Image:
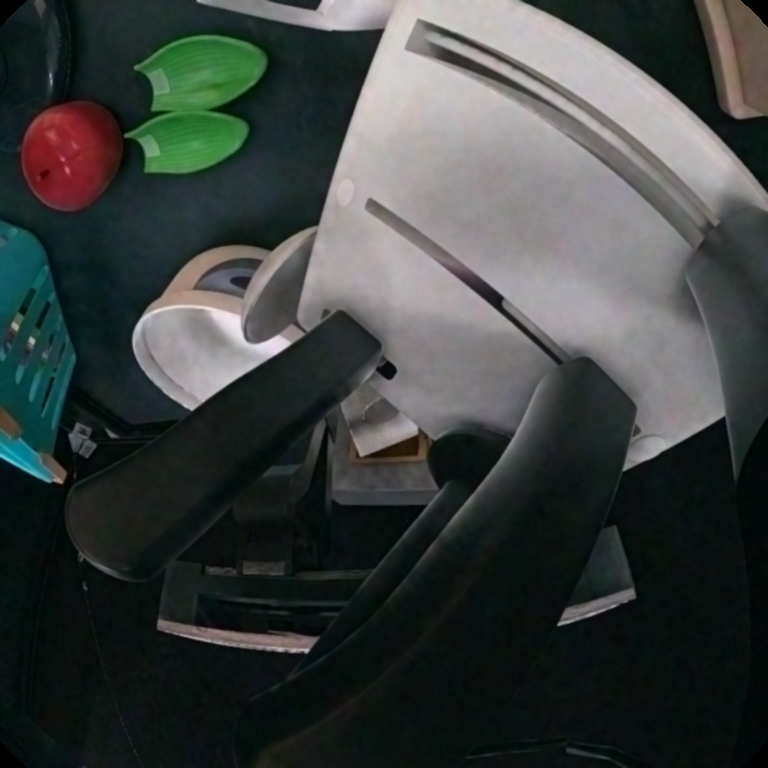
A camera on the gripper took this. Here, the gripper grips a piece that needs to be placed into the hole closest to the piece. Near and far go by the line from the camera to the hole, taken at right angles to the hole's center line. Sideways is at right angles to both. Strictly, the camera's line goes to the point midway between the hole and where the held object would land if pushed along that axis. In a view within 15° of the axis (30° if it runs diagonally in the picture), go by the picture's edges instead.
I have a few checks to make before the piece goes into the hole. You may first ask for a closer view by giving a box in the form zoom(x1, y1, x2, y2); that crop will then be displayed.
zoom(310, 370, 450, 510)
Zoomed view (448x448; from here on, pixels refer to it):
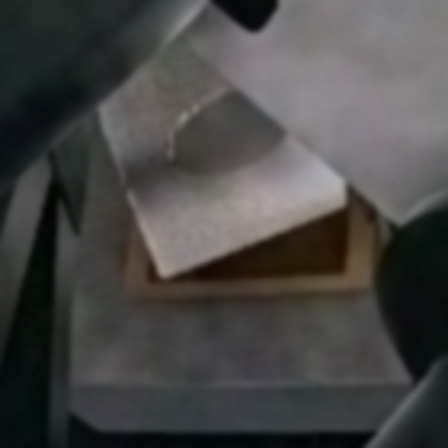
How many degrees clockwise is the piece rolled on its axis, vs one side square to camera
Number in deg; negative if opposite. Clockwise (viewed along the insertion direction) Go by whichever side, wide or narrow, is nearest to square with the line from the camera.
-10.0
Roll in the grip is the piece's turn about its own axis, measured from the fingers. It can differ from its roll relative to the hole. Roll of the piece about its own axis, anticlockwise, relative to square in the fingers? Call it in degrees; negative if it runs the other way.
17.6
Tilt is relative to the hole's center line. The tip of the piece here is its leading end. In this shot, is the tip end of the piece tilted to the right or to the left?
It's tilted to the left.
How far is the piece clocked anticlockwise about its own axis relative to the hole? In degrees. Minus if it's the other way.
27.3
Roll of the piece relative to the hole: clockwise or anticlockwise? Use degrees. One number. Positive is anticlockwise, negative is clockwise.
27.3
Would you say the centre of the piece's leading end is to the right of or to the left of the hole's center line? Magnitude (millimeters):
0 mm
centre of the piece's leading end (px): (234, 195)
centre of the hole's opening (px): (249, 217)
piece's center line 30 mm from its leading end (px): (210, 91)
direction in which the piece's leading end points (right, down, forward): [0.12, 0.62, 0.78]
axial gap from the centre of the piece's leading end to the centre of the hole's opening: 9 mm
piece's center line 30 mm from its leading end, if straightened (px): (168, 103)
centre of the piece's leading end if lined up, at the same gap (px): (233, 195)
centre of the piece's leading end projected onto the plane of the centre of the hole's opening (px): (250, 217)
